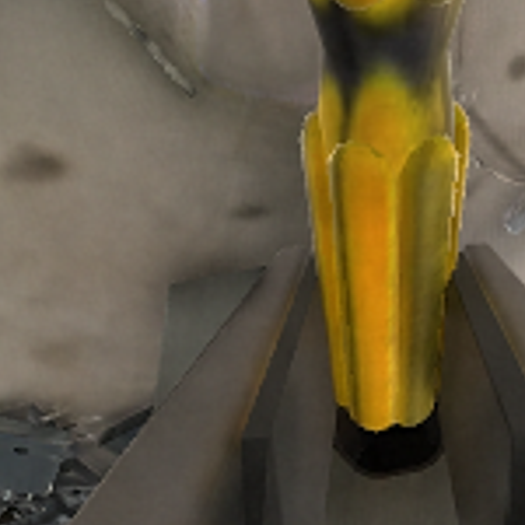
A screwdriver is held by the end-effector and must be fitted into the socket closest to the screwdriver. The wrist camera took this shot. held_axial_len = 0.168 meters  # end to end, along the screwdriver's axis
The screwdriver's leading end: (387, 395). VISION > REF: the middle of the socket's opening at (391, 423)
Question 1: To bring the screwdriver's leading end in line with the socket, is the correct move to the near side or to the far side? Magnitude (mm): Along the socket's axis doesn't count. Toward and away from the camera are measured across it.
near side, 1.6 mm
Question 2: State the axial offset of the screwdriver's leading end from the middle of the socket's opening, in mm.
5.8 mm
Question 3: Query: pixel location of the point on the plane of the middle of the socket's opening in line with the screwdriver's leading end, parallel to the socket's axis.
(390, 415)
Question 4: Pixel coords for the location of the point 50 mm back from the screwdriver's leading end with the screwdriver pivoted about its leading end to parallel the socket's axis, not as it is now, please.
(332, 105)
